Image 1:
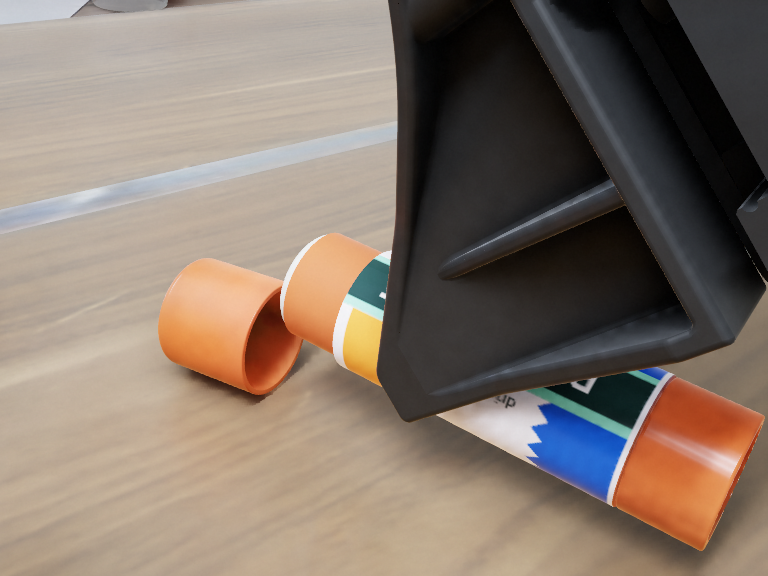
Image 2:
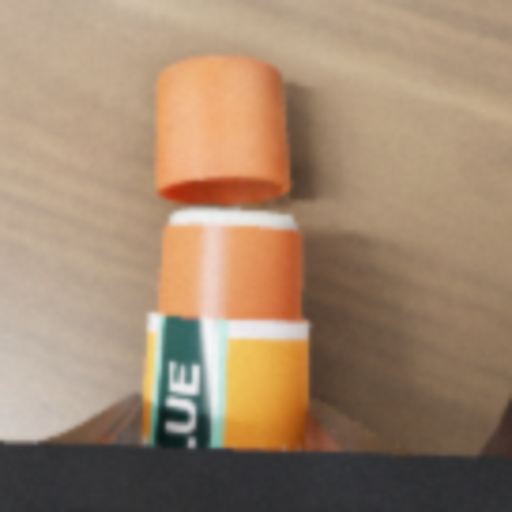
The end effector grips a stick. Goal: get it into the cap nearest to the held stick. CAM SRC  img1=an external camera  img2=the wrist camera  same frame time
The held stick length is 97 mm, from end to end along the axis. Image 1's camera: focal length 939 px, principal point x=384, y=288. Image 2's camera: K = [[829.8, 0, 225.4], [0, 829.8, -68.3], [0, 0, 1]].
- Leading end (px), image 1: x=309, y=280
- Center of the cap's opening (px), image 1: x=276, y=339
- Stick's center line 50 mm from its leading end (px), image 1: x=504, y=374
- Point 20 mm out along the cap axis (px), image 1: x=349, y=365
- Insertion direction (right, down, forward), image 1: [-0.88, -0.27, 0.40]
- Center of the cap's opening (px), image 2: x=223, y=192
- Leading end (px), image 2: x=233, y=215
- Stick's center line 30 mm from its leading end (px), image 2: x=225, y=404
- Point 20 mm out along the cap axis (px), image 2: x=227, y=299
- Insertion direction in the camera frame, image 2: [-0.03, -0.88, 0.48]
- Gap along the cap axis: 0.0076 m
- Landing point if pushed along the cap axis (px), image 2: x=232, y=172
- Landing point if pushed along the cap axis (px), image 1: x=281, y=271
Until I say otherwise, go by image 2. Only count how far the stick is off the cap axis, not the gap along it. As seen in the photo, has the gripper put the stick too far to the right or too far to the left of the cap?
It has put it too far to the right.
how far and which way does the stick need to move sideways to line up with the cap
1.8 mm left
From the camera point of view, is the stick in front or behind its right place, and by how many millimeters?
In front, 17.3 mm
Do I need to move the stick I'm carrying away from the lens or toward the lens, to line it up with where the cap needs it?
I need to move it away from the lens.
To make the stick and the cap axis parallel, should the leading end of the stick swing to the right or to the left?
Left
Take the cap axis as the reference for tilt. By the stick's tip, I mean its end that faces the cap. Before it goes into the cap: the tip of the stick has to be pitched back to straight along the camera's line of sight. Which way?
Away from the lens
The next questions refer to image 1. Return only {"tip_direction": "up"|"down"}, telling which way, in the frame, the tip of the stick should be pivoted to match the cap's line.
{"tip_direction": "down"}
